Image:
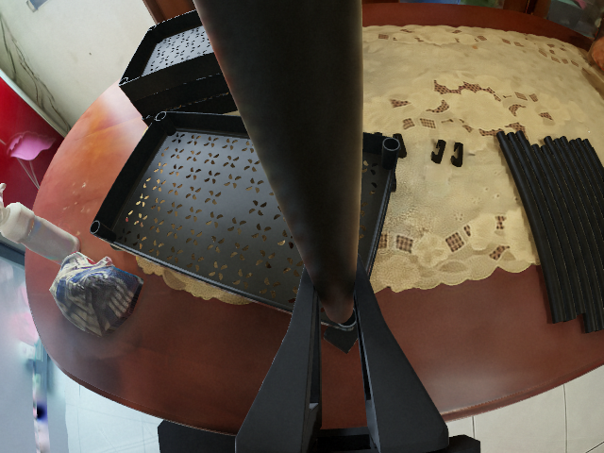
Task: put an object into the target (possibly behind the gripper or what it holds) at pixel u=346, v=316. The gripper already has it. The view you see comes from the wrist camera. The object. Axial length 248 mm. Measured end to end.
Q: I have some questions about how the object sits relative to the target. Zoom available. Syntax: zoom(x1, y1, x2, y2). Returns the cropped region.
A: zoom(290, 260, 390, 360)
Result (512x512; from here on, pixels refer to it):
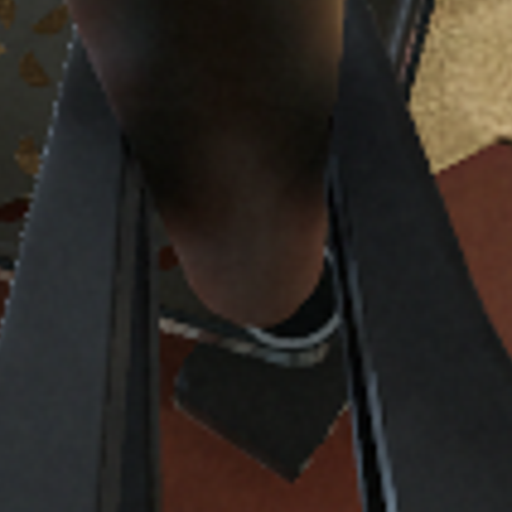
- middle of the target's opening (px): (291, 291)
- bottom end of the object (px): (257, 277)
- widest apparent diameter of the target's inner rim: 94 px
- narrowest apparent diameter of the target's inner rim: 91 px
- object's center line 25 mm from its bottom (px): (251, 244)
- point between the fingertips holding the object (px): (222, 3)
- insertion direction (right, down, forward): [0.15, 0.42, 0.89]
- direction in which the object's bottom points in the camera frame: [0.14, 0.42, 0.89]
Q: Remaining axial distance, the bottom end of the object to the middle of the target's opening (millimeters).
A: Unclear from nearly end-on: roughly 9 to 34 mm. A look from the side would settle it.
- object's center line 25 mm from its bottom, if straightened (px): (249, 245)
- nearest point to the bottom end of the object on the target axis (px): (288, 260)
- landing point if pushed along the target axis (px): (264, 306)
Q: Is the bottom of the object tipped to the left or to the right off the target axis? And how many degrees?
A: left, 1 deg
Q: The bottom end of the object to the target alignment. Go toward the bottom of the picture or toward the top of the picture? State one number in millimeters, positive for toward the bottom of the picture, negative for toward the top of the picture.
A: -2
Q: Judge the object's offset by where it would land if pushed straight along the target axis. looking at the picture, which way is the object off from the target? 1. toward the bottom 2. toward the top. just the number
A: 1
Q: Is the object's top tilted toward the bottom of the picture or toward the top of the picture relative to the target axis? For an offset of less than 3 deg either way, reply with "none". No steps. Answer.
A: none
